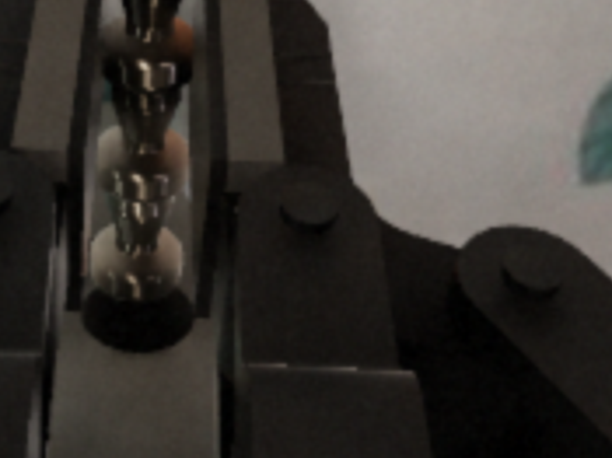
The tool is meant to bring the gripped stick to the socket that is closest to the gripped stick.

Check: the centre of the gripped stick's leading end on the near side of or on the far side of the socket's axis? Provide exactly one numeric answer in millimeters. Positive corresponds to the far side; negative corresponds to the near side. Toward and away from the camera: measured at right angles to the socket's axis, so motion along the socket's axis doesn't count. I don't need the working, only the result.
5
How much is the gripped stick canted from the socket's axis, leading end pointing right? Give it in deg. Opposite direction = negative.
-1
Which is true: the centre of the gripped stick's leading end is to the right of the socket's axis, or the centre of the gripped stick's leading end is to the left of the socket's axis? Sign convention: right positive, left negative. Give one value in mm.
-1
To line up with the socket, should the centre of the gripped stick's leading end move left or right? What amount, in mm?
Right, 1 mm
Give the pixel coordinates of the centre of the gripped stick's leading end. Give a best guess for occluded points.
(135, 277)
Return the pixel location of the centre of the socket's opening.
(138, 313)
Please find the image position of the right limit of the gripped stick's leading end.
(180, 279)
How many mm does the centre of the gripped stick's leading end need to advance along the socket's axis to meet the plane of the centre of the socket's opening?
1 mm
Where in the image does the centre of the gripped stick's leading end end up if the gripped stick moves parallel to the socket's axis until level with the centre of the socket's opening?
(134, 285)
